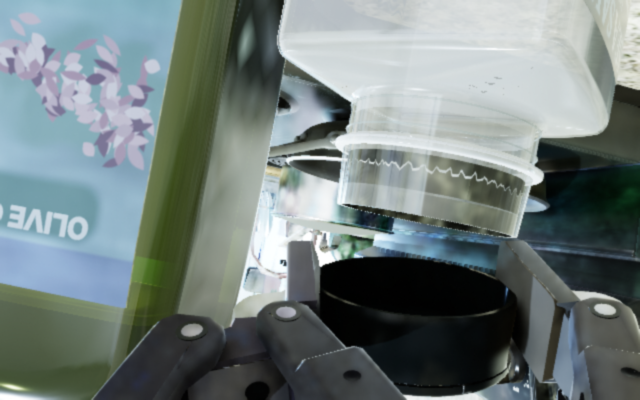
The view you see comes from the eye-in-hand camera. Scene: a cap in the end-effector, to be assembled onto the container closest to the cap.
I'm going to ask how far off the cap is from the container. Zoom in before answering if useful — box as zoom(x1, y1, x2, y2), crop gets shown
zoom(240, 50, 590, 400)
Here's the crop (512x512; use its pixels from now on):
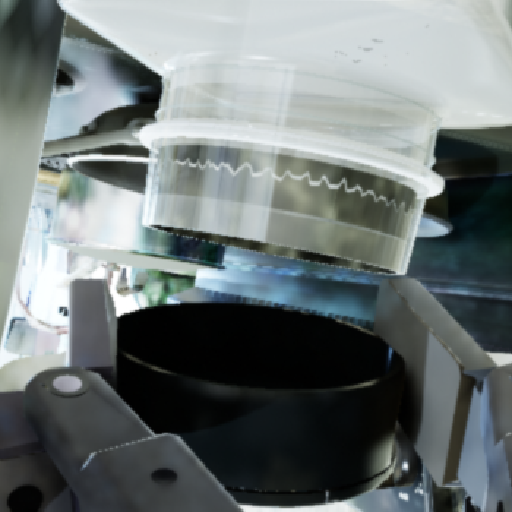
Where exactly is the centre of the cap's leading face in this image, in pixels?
[250, 339]
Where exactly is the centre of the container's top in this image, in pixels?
[269, 251]
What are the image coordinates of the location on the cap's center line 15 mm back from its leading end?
[244, 417]
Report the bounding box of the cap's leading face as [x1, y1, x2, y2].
[102, 301, 405, 393]
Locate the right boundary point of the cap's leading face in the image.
[405, 356]
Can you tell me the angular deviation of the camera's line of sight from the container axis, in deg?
87°
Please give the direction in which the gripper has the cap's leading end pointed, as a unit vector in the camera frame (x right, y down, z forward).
[0.05, -0.99, -0.16]
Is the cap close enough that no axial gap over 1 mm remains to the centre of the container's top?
no
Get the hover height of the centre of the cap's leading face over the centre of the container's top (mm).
16.7 mm
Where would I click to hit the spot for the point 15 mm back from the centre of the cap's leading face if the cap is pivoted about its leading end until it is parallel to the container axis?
[236, 420]
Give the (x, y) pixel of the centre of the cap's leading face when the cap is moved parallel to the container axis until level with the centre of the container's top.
[266, 250]
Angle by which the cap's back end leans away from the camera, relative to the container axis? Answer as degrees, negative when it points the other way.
13
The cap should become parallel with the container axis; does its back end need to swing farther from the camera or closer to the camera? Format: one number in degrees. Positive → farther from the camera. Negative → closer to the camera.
-13
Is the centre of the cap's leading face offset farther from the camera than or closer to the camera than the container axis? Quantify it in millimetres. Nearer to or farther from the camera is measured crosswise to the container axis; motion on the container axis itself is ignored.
Hard to tell from this view: somewhere between 13.0 mm closer and 11.0 mm farther. I'd look again from closer, or from another side.
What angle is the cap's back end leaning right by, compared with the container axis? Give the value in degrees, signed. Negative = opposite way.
5
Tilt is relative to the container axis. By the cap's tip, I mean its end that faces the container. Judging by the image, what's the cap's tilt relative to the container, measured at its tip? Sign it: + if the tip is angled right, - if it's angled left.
-5°
